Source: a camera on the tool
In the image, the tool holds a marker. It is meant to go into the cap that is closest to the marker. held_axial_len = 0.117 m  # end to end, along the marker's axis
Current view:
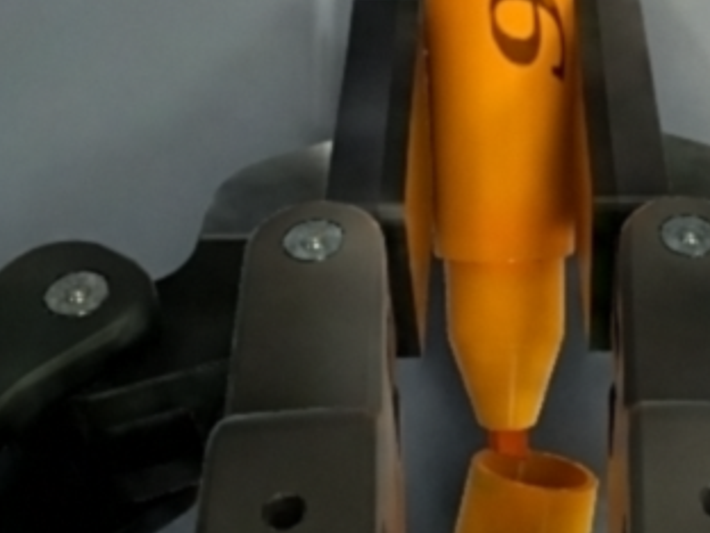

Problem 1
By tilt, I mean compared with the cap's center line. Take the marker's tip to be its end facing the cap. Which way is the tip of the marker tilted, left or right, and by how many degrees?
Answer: Right, 11 degrees
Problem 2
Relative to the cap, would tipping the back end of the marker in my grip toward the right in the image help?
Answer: Yes
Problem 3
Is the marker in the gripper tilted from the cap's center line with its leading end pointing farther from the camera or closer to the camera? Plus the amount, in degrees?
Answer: farther, 1°
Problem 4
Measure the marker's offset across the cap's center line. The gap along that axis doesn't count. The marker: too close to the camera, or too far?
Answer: Too close
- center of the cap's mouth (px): (535, 468)
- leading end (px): (511, 461)
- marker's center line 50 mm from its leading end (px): (504, 49)
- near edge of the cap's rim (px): (532, 485)
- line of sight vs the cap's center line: 73°
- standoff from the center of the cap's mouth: 1.1 mm
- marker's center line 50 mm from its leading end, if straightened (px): (587, 56)
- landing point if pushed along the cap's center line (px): (510, 470)
